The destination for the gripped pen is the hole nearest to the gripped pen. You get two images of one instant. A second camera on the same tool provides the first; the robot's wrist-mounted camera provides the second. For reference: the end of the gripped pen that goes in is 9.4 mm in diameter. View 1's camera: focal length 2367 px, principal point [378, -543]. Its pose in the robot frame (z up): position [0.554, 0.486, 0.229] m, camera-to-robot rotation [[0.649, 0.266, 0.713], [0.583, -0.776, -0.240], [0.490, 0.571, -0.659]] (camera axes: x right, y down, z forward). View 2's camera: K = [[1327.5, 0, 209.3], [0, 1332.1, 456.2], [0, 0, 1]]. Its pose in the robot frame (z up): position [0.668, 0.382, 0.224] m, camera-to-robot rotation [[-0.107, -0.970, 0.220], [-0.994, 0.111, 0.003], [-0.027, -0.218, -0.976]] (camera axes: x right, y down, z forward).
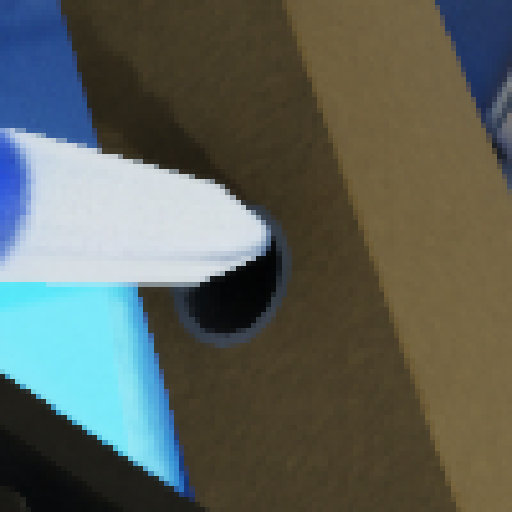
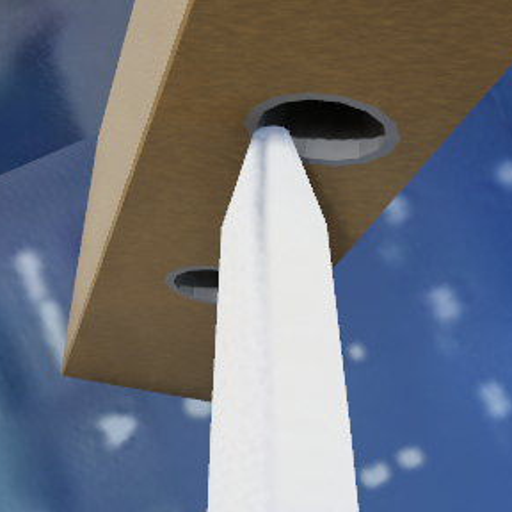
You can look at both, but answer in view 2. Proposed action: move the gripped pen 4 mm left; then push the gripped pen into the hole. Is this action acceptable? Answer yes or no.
No. That move goes the wrong way. Swing the gripped pen's back end 8° left, pivoting on its leading end. Shift the gripped pen 4 mm right. Then slide it straight in.
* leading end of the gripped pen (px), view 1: [257, 239]
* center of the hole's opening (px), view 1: [230, 273]
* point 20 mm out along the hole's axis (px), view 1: [100, 229]
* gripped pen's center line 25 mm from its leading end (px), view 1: [65, 212]
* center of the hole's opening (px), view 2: [321, 131]
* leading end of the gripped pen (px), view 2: [271, 134]
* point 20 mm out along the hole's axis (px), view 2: [293, 366]
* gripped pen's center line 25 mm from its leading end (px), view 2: [280, 431]
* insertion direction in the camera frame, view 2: [0.13, -0.97, 0.21]
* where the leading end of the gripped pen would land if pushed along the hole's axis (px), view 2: [272, 127]
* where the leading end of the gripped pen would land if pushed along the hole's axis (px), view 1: [261, 240]
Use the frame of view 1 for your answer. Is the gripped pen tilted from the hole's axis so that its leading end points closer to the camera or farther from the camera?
closer
